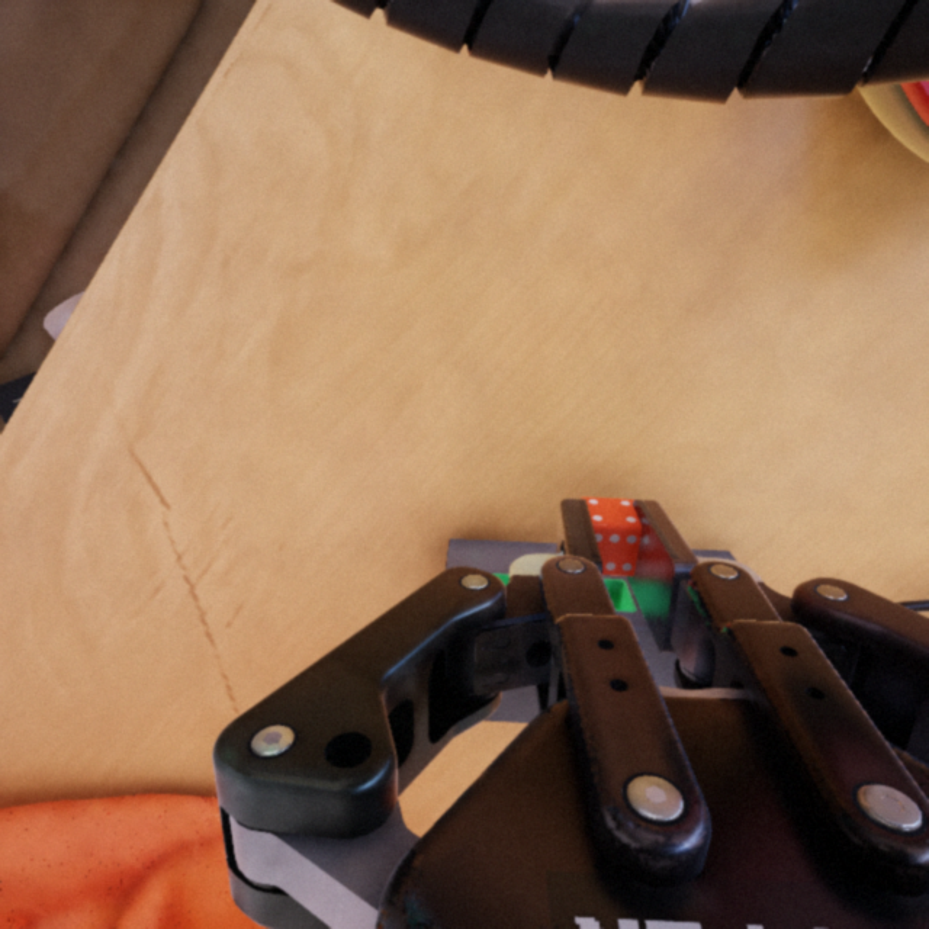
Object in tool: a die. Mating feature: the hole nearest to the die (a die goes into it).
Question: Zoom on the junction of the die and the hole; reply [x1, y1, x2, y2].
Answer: [470, 500, 670, 700]
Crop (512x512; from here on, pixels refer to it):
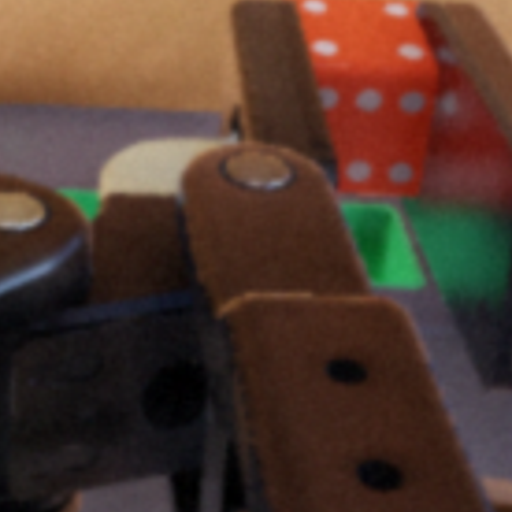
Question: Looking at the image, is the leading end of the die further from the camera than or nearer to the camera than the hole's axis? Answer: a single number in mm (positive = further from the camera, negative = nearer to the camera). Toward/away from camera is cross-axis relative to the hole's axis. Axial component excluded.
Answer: -4.5
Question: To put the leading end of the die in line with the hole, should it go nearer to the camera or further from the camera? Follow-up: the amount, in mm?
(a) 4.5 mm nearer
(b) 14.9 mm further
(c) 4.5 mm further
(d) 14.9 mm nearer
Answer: c
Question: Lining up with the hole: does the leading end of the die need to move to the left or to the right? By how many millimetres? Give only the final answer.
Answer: 0.4 mm left
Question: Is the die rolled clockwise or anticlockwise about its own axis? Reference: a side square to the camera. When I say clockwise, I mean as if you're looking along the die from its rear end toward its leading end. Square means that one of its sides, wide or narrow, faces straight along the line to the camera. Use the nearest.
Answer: anticlockwise
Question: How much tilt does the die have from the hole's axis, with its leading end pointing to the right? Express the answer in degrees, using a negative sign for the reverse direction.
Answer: -1
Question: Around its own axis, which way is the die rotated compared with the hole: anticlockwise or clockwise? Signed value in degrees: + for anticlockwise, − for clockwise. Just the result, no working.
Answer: -1
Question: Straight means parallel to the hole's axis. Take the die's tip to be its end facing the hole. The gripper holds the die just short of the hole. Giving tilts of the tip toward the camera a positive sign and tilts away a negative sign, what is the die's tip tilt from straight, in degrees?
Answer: -7°
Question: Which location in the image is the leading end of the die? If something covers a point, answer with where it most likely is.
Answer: (343, 156)
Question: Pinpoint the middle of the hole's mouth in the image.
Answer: (330, 241)
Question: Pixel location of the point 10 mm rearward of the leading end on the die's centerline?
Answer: (355, 74)
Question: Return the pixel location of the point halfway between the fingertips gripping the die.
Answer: (343, 84)
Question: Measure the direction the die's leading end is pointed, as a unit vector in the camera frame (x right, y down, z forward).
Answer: [-0.02, 0.90, 0.44]
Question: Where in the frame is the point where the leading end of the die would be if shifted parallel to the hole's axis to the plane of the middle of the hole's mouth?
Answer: (331, 263)
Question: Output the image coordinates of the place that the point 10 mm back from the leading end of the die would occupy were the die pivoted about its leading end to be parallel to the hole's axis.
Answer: (353, 68)
